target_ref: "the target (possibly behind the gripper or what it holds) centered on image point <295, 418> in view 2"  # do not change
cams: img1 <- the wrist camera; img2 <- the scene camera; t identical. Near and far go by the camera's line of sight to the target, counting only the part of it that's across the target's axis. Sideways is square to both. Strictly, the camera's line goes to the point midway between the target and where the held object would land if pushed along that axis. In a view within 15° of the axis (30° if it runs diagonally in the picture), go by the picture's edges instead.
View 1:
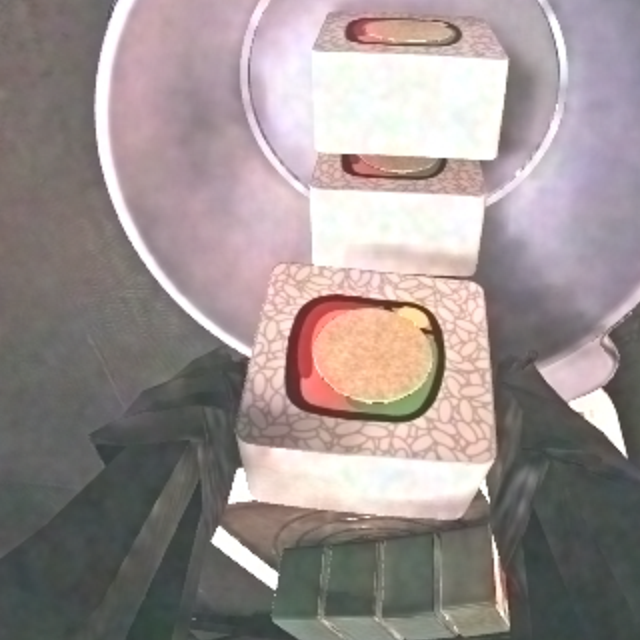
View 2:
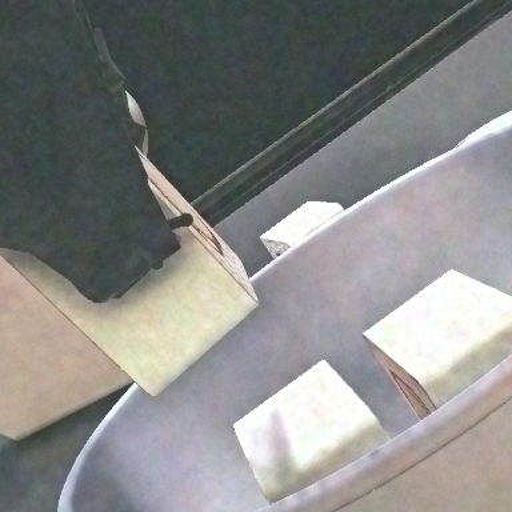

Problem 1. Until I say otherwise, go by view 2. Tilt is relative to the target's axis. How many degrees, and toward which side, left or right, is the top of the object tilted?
7 degrees, left
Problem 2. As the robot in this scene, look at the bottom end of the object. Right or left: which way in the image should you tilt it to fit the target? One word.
left
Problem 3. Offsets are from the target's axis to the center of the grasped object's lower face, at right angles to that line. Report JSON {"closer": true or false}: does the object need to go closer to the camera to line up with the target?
{"closer": true}
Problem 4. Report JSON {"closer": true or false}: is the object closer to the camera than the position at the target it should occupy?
{"closer": false}
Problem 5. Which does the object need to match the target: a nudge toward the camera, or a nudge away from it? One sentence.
It needs a nudge toward the camera.
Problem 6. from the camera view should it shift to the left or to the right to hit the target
to the left
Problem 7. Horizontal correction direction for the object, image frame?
left
